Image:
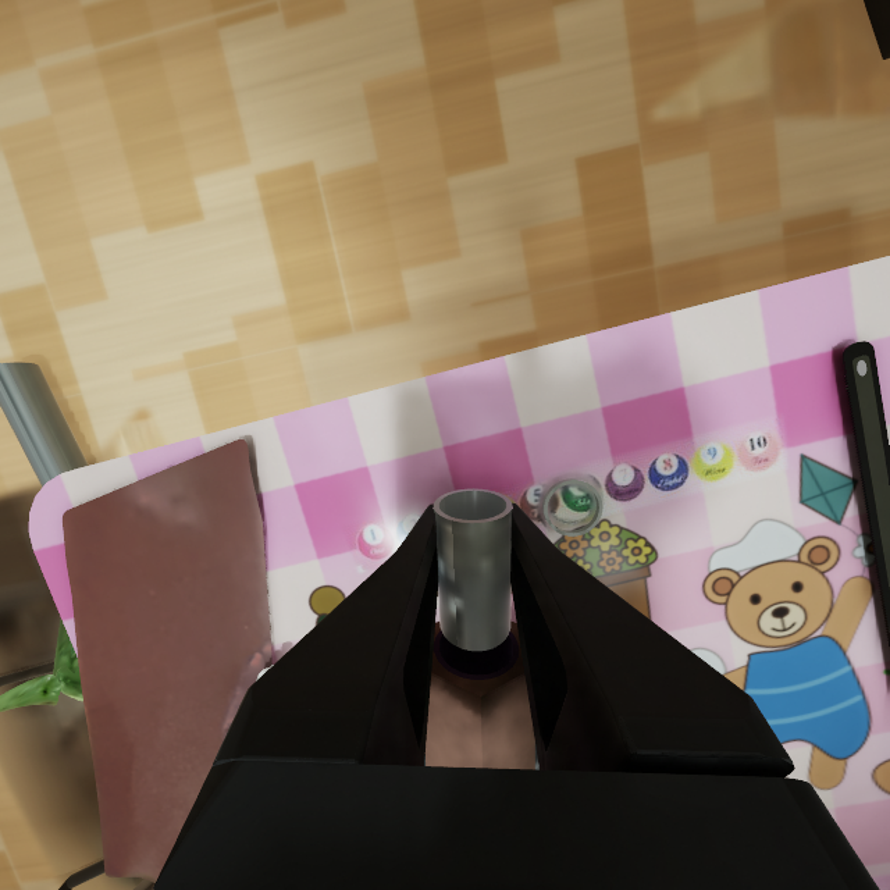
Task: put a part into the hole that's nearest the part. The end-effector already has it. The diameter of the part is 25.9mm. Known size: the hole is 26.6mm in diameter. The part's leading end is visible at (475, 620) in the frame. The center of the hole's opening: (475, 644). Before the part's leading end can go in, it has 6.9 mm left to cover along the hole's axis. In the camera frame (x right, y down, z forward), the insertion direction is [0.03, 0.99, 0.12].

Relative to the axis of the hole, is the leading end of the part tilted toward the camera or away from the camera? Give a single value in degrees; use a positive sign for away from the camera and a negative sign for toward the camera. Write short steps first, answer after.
If it were straight, the part would be seen about 55° from end-on
It's seen about 47° from end-on
Its rear end leans 55 - 47 = 8° toward the camera, so its leading end points away from the camera
Answer: 8
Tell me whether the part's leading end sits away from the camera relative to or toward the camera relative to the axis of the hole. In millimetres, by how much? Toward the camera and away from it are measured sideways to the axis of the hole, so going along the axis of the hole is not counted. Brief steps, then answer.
Leading end at (475, 620), hole at (475, 644)
Gap along the axis ≈ 6.9 mm
Pushed straight in, it lands at (475, 637)
Its miss has a component of 6.8 px away from the camera
Scale that way ≈ 1.97 px/mm
Offset = 6.8 / 1.97 = 3.5 mm
Answer: 3.5 mm away
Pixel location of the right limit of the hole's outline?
(513, 645)
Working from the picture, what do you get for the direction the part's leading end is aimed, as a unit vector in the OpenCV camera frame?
[0.04, 0.97, 0.26]
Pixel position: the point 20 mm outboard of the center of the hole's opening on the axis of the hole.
(474, 592)
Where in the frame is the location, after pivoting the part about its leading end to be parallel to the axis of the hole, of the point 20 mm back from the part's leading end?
(473, 569)
